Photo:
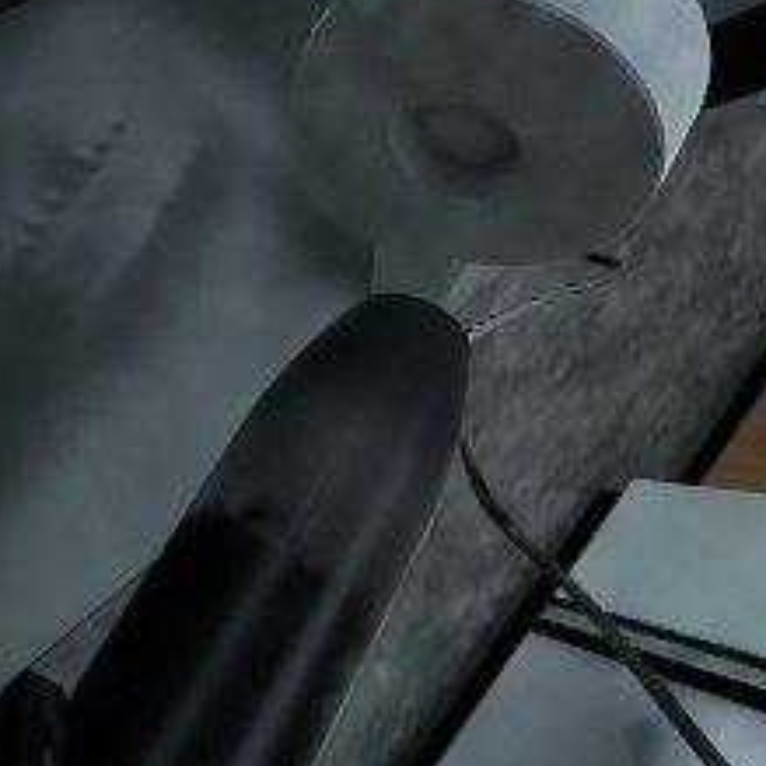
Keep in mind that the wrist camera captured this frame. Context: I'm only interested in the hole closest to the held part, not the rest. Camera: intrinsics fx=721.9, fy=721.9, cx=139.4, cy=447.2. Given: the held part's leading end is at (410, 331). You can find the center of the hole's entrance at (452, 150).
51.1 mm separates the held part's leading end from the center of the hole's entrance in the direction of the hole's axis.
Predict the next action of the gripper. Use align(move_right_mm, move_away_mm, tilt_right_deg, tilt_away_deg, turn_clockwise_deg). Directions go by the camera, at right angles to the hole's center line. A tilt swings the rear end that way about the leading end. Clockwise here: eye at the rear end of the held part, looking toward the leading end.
align(-11.4, 11.1, 0, 10, 0)
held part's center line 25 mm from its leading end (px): (358, 425)
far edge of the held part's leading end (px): (390, 362)
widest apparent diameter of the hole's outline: 137 px
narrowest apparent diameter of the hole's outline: 95 px
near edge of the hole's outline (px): (476, 103)
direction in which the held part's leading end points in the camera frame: [0.53, -0.78, 0.33]
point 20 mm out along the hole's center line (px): (413, 218)
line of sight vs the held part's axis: 53°
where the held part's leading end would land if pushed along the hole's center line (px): (518, 139)
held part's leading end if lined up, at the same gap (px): (349, 328)
